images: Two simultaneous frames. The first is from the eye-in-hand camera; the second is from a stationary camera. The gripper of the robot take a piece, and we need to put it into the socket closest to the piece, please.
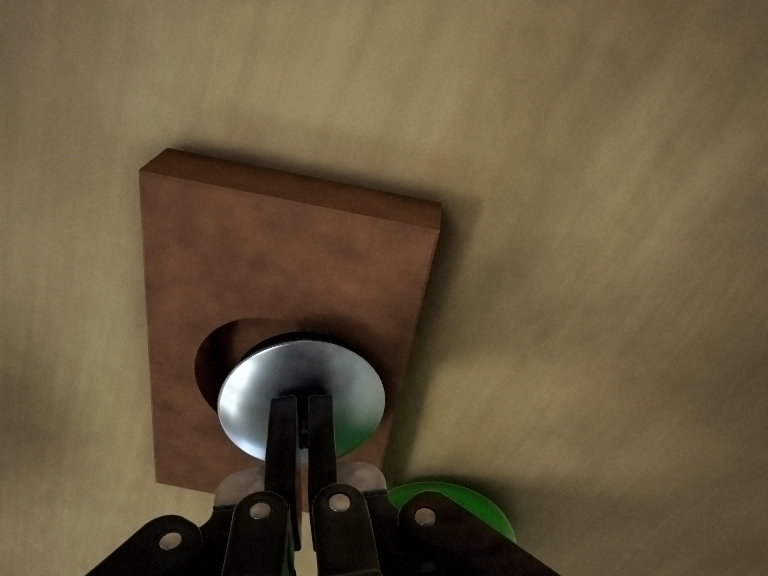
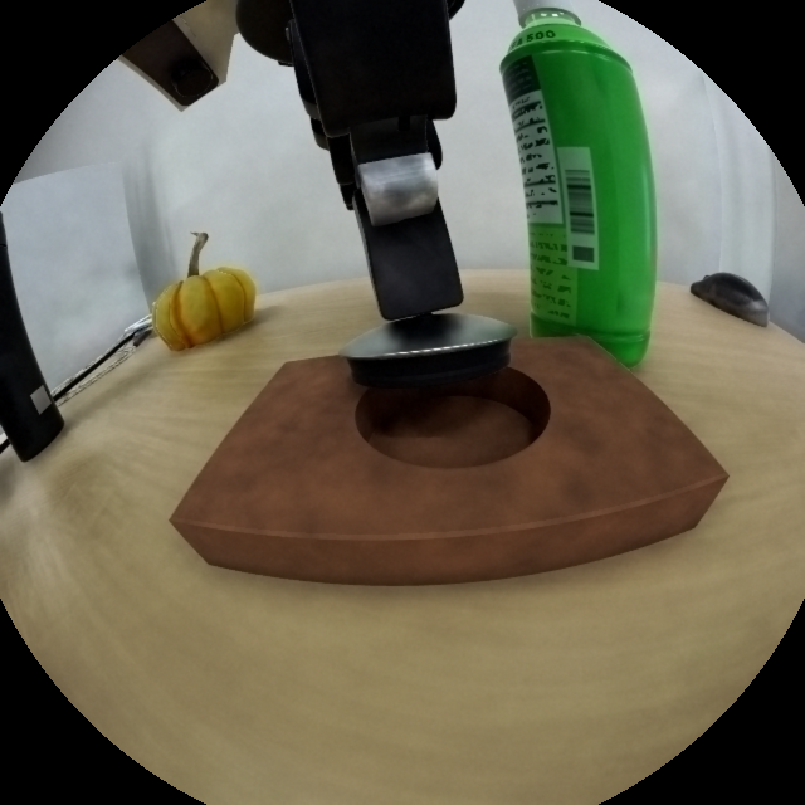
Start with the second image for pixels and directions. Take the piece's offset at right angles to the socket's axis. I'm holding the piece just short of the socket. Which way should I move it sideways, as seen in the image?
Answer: Right.

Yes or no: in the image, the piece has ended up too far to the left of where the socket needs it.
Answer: Yes

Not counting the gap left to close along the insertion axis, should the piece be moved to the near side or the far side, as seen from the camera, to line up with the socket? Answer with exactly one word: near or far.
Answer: near

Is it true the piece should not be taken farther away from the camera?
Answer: Yes

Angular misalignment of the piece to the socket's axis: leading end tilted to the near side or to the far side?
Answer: near side

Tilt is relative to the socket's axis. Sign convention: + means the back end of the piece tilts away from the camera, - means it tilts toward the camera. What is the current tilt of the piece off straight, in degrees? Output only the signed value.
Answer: +13
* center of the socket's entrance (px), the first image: (272,383)
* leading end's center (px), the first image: (302,389)
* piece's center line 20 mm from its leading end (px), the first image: (303,435)
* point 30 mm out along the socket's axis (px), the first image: (244,451)
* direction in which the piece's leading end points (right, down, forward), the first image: [-0.13, -0.52, 0.84]
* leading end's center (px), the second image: (431,365)
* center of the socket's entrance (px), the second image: (452,399)
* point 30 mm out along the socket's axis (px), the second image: (444,286)
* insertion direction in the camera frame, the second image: [0.12, 0.85, 0.52]
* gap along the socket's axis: 5.4 mm
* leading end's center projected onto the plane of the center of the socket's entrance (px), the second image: (432,381)
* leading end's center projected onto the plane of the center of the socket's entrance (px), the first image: (306,378)
